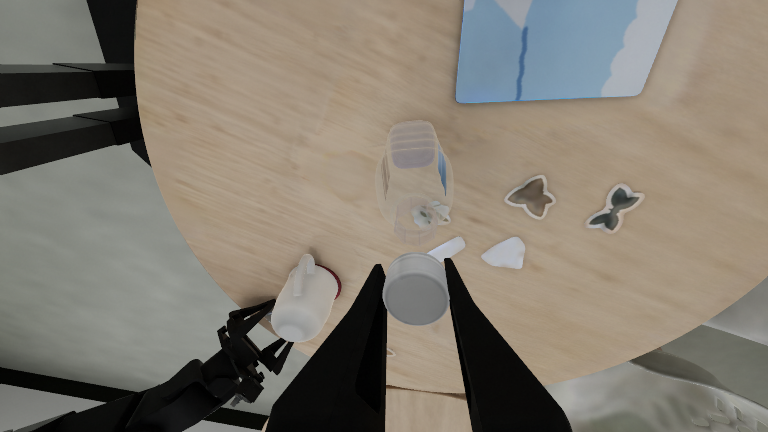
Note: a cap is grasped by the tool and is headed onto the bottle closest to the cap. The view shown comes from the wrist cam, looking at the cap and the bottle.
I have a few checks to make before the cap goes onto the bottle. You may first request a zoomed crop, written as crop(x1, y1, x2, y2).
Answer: crop(310, 180, 480, 350)
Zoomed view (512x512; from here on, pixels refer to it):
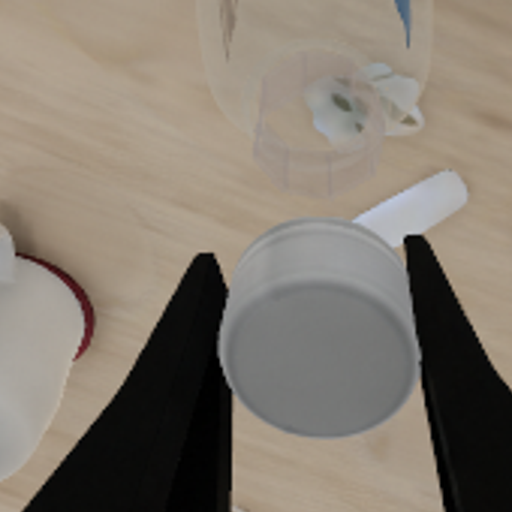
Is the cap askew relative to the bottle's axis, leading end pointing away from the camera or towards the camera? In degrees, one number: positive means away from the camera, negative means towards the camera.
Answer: 8
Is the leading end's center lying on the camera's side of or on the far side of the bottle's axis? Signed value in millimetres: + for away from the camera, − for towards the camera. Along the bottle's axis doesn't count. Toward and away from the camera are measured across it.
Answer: 15.3
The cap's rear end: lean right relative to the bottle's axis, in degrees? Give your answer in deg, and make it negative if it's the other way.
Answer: -2
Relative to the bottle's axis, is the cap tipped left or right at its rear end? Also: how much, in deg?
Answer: Left, 2°
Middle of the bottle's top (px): (317, 145)
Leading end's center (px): (320, 288)
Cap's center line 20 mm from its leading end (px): (318, 357)
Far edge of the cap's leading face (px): (322, 360)
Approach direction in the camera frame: [0.09, -0.48, 0.87]
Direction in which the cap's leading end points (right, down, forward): [0.13, -0.35, 0.93]
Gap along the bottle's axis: 24.8 mm
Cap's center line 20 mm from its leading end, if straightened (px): (323, 372)
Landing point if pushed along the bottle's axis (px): (318, 208)
